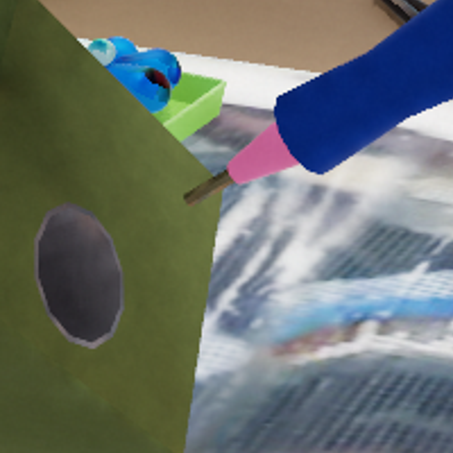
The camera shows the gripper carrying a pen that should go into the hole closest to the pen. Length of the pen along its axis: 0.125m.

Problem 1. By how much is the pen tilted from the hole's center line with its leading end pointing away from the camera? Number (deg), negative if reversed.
3
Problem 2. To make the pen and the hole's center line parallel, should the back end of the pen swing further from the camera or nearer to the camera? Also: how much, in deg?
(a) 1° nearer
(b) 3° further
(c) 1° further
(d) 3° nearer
b
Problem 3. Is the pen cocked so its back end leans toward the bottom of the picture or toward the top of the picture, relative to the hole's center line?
Up
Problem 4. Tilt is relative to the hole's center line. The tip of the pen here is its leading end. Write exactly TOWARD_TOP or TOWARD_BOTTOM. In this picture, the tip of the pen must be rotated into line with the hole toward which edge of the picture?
TOWARD_TOP
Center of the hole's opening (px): (80, 274)
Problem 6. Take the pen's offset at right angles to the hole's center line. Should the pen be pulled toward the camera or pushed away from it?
pulled
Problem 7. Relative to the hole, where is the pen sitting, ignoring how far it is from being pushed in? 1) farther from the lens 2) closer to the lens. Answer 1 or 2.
1
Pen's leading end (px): (189, 199)
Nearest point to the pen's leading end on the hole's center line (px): (168, 253)
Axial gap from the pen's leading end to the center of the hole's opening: 13.4 mm
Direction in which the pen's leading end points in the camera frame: [-0.75, 0.43, 0.50]
